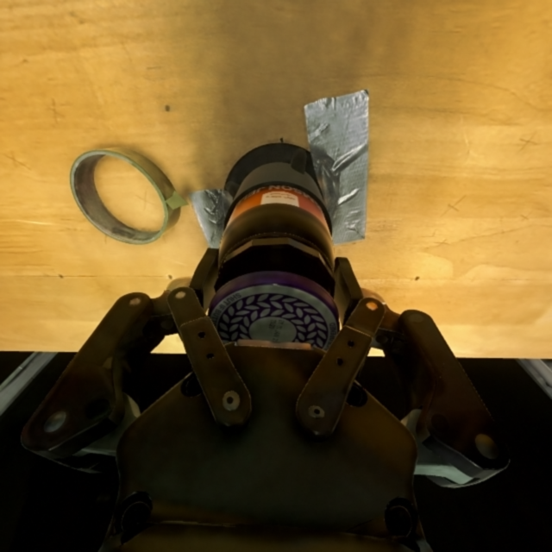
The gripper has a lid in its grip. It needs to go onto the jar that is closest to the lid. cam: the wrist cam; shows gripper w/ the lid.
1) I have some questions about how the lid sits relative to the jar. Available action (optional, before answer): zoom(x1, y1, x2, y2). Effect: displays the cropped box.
zoom(170, 160, 380, 370)
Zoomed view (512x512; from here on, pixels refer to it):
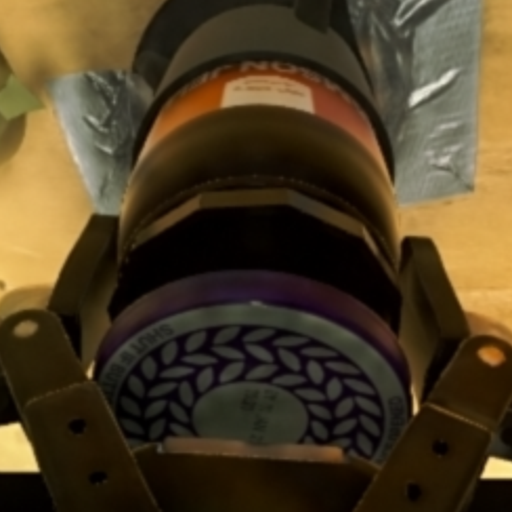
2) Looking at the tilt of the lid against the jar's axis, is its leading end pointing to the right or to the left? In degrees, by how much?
0°
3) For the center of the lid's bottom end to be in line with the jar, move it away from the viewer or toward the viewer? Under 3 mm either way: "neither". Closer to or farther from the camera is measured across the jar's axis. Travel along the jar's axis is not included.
Toward
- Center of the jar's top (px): [255, 334]
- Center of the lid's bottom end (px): [251, 398]
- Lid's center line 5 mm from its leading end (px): [250, 416]
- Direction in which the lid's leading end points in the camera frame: [0.03, -0.58, 0.82]
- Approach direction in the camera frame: [0.03, -0.58, 0.81]
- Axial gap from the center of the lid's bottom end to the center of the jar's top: 4.6 mm
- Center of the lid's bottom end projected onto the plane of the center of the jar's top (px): [251, 382]
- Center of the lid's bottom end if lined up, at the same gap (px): [254, 349]
